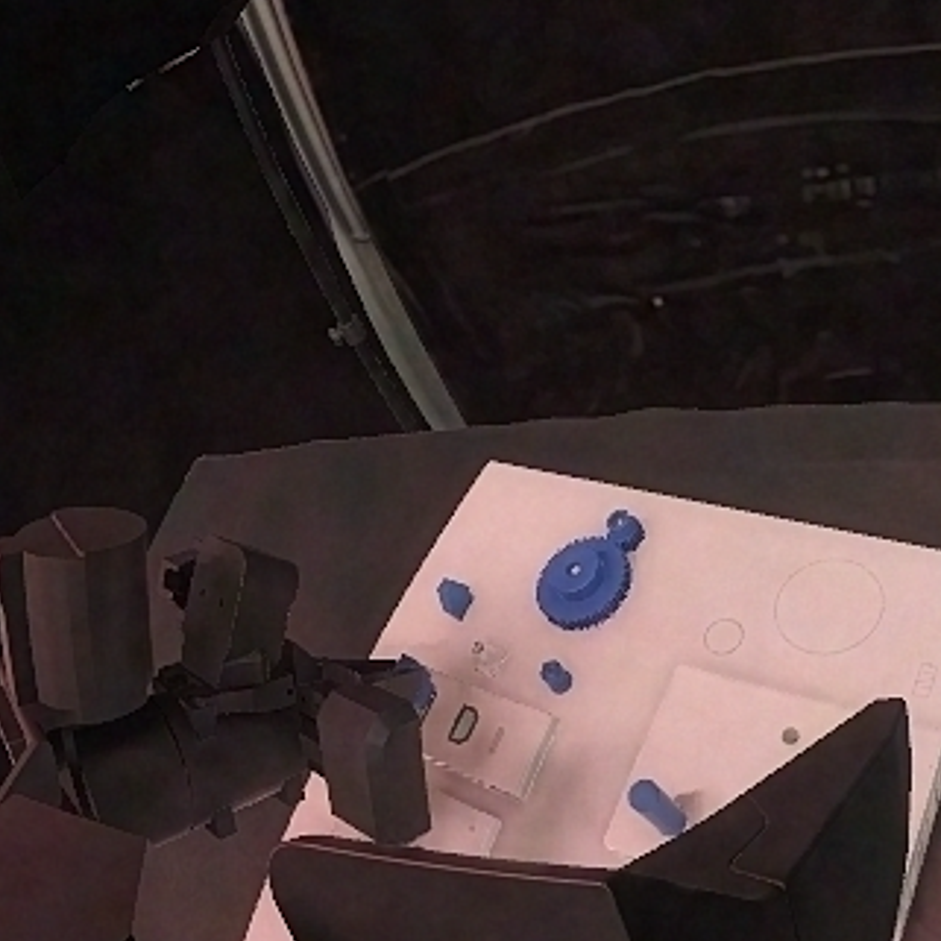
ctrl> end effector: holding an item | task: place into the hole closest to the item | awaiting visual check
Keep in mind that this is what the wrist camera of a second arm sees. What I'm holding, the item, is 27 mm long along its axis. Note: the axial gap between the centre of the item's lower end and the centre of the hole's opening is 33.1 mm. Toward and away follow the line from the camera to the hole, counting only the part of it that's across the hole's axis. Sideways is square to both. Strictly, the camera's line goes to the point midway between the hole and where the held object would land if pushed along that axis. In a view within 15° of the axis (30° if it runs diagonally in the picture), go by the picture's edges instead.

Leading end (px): (425, 697)
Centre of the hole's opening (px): (464, 725)
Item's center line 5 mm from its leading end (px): (421, 692)
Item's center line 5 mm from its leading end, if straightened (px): (421, 693)
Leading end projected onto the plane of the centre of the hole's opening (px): (456, 723)
